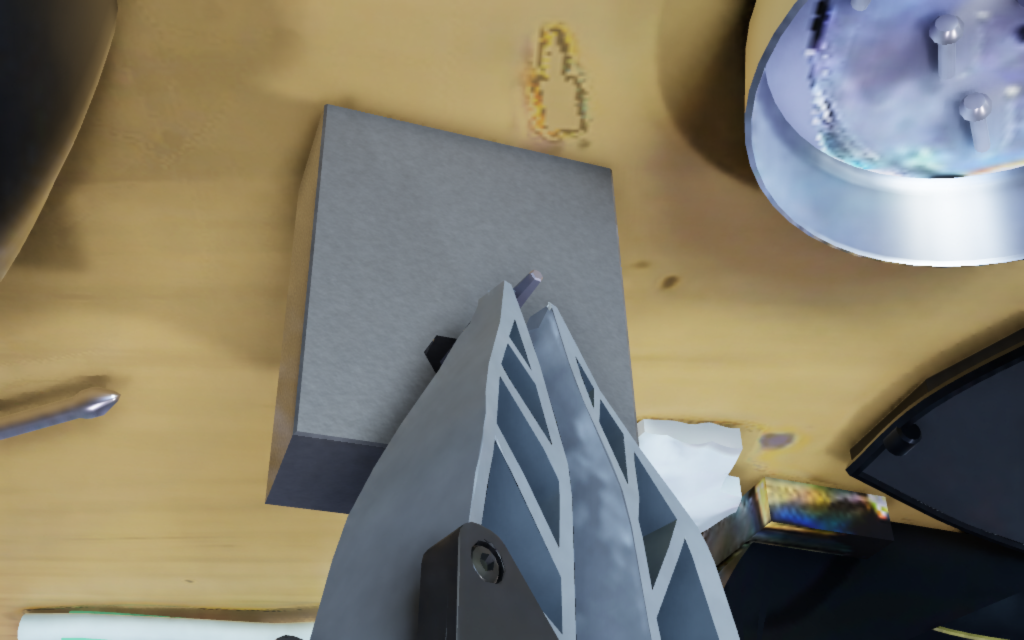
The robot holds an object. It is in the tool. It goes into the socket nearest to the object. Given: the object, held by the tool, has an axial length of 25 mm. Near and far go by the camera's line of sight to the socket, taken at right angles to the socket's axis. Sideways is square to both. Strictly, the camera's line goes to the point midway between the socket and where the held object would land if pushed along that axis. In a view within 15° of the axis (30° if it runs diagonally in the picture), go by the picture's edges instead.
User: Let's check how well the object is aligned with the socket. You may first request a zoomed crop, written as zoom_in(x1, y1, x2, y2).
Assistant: zoom_in(350, 240, 590, 480)
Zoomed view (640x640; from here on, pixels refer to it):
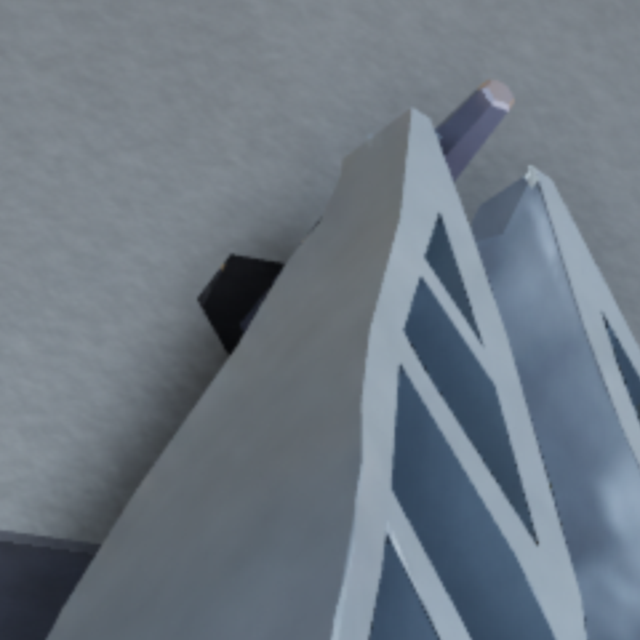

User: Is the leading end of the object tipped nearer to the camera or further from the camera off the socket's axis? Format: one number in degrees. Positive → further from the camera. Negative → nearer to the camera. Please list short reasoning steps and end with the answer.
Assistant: If it were straight, the object would be seen about 36° from end-on
It's seen about 46° from end-on
Its tail end leans 46 - 36 = 10° further from the camera, so its leading end points nearer to the camera
So: -10

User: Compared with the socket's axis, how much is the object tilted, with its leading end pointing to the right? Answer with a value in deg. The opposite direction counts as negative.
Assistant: -5

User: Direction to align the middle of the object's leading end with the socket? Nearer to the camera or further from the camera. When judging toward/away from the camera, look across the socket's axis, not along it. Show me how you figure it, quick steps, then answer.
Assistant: Leading end at x=289, y=347, socket at x=262, y=310
Gap along the axis ≈ 2.4 mm
Pushed straight in, it lands at x=277, y=367
Its miss has a component of 42.6 px nearer to the camera
Scale that way ≈ 13.57 px/mm
Offset = 42.6 / 13.57 = 3.1 mm
So: further
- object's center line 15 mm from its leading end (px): x=408, y=194
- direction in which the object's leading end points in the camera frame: [-0.47, 0.60, 0.65]
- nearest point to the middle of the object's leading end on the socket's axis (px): x=274, y=289
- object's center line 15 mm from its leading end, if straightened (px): x=370, y=210
